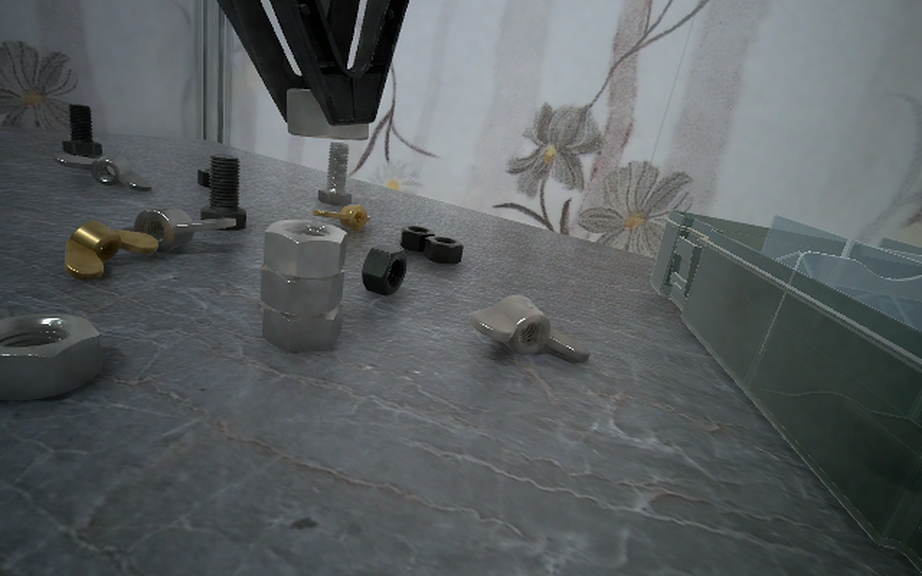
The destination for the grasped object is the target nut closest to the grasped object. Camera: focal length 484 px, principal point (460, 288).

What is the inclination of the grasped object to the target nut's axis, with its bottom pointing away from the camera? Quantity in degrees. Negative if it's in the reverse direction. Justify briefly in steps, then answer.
If it were straight, the grasped object would be seen about 86° from end-on
It's seen about 88° from end-on
Its top leans 88 - 86 = 2° farther from the camera, so its bottom points closer to the camera
Answer: -2
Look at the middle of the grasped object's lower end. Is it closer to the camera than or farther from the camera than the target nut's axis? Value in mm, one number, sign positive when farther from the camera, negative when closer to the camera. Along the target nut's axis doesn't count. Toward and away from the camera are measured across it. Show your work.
Bottom at (329, 137), target nut at (308, 228)
Gap along the axis ≈ 29.3 mm
Pushed straight on, it lands at (321, 228)
Its miss has a component of 1.6 px farther from the camera
Scale that way ≈ 0.72 px/mm
Offset = 1.6 / 0.72 = 2.2 mm
Answer: 2.2
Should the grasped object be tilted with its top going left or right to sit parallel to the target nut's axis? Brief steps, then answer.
Bottom at (329, 137)
10 mm back along its center line: (329, 103)
If it were straight, that would be at (331, 103)
The difference has a component of 2.9 px left
At about 3.42 px/mm, that's 2.9 / 3.42 = 0.8 mm
Its top leans asin(0.8 / 10) = 5° that way, so its bottom points right
Answer: Right
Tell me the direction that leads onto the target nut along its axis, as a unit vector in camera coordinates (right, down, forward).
[-0.17, 0.93, 0.31]
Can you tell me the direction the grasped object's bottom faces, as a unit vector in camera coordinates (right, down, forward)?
[-0.08, 0.95, 0.31]
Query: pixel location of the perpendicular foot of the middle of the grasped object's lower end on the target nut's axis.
(315, 135)
